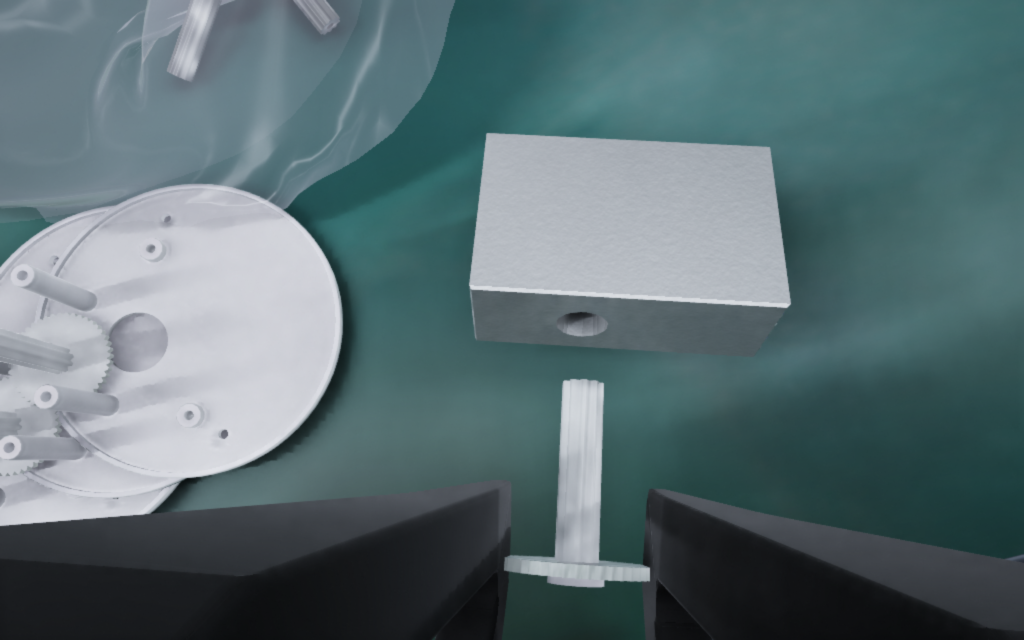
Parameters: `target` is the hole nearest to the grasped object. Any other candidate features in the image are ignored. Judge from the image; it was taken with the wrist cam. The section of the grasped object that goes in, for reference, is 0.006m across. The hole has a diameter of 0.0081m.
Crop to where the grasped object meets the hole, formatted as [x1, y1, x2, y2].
[330, 200, 760, 630]
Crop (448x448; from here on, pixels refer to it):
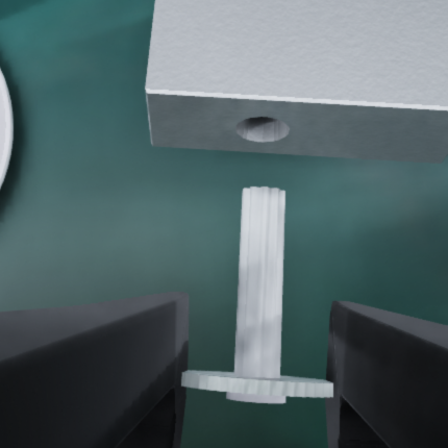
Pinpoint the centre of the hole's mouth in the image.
[262, 129]
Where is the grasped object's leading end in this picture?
[263, 191]
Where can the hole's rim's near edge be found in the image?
[262, 116]
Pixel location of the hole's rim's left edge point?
[235, 129]
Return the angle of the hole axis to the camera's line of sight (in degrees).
62 deg
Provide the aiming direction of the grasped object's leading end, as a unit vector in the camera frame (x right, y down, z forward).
[0.06, -0.96, 0.28]
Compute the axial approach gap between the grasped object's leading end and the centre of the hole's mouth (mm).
12.0 mm
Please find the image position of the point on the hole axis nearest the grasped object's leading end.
[260, 203]
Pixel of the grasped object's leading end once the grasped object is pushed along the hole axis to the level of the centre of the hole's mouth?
[265, 115]
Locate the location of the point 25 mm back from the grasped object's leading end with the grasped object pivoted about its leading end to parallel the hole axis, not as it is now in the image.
[259, 378]
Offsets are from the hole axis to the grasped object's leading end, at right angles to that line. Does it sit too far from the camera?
No.
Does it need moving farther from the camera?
Yes.
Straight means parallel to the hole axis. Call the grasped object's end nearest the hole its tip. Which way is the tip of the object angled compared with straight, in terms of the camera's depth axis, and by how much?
Toward the camera, 12°
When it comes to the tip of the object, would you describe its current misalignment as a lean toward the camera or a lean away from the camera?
Toward
